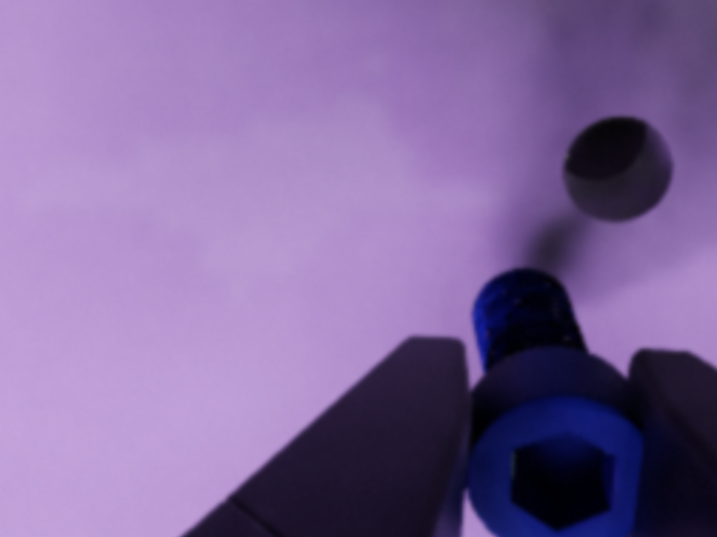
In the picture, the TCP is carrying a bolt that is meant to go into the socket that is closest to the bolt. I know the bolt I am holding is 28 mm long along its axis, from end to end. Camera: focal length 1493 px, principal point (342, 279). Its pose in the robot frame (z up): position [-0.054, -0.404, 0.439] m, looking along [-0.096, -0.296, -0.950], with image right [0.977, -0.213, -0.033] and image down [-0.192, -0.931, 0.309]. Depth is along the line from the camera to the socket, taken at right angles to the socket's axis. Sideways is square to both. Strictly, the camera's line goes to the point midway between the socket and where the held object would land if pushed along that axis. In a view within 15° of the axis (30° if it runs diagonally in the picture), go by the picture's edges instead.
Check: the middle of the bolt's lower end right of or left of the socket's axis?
Left
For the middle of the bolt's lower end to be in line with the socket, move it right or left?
Right
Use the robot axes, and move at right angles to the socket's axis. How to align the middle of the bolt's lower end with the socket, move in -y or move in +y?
+y
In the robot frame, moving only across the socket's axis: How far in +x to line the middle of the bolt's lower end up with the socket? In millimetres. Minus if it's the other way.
10.3
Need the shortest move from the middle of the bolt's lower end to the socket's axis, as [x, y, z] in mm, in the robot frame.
[10.3, 9.0, 0.0]
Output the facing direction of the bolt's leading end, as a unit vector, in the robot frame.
[0.04, 0.07, -1.00]
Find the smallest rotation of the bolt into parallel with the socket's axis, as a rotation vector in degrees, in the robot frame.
[-4, 2, 0]
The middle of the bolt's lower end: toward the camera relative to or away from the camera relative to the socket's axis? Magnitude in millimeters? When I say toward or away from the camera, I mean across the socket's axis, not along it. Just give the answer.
Away, 6.9 mm
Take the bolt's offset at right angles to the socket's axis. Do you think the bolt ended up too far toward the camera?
No
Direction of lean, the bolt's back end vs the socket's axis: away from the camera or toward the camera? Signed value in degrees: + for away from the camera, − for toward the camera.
3.6
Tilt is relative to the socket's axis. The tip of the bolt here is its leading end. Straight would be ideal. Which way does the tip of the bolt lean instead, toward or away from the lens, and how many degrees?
Toward the lens, 3.6°
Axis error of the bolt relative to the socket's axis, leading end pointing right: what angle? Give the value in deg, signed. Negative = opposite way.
2.9
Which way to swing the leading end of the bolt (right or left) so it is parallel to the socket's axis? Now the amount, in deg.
Left, 2.9 degrees
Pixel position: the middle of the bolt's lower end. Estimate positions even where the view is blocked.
(521, 311)
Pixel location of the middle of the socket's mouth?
(618, 169)
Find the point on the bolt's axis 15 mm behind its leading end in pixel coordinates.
(532, 391)
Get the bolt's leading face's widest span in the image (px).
100 px
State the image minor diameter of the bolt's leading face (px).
90 px
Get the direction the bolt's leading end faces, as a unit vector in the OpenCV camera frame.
[0.06, -0.38, 0.92]
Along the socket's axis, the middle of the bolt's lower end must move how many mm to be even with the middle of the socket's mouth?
5.2 mm
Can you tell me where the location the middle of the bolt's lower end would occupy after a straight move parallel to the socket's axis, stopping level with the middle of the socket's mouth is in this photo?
(516, 291)
